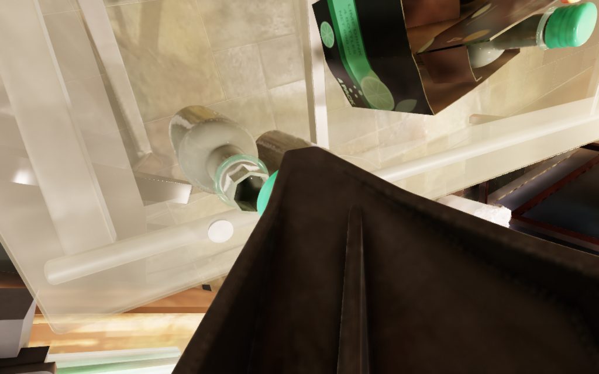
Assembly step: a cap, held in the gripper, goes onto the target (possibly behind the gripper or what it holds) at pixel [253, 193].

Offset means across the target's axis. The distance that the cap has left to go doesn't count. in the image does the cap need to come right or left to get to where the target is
left

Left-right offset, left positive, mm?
-6.5 mm

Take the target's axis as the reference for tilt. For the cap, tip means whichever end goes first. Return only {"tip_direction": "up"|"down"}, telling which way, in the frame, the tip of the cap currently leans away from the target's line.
{"tip_direction": "up"}

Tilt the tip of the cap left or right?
Right

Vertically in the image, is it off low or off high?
High
